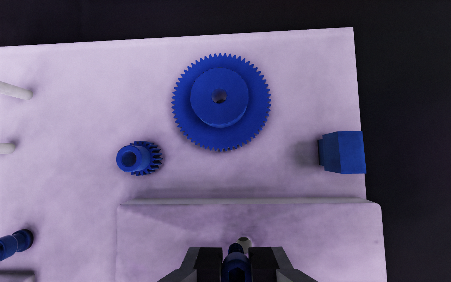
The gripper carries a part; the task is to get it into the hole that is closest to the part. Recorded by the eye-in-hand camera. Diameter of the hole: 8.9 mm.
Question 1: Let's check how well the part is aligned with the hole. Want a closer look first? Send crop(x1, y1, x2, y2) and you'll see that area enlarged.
crop(200, 182, 300, 282)
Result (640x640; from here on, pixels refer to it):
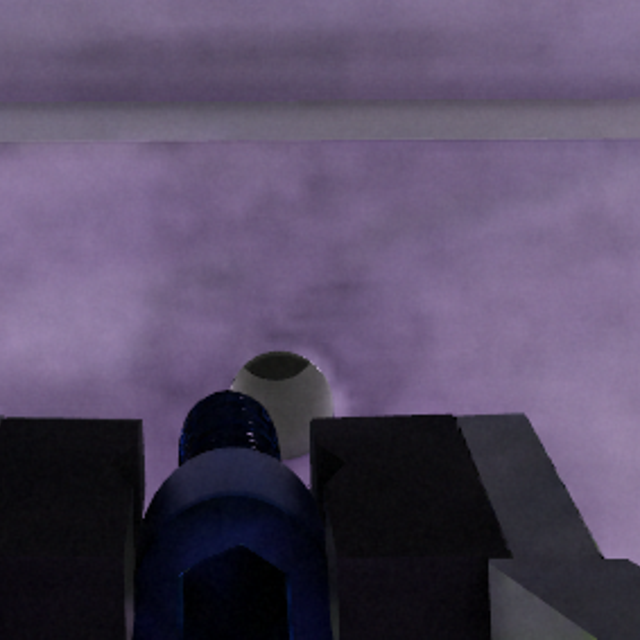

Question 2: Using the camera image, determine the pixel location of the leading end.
(228, 442)

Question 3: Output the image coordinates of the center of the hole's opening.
(281, 405)

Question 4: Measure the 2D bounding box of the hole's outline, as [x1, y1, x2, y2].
[229, 352, 332, 458]

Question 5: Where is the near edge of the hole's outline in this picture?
(278, 352)

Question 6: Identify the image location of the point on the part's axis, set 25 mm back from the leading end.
(232, 599)

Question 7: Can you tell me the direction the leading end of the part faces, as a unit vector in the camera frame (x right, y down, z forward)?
[0.05, 0.23, 0.97]

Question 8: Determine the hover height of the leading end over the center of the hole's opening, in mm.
5 mm

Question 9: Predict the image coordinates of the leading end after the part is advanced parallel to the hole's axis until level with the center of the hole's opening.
(228, 409)

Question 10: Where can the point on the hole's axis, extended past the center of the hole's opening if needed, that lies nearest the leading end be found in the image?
(284, 438)

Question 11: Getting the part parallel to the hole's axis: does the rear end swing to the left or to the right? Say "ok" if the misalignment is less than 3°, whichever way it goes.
ok

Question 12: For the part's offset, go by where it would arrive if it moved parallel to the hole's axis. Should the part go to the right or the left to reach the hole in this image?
The right

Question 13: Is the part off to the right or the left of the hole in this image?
The left

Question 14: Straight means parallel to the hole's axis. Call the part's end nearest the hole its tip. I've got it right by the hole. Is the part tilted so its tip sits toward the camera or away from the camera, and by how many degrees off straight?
Tip away from the camera, 9°

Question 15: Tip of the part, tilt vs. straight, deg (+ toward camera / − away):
-9°
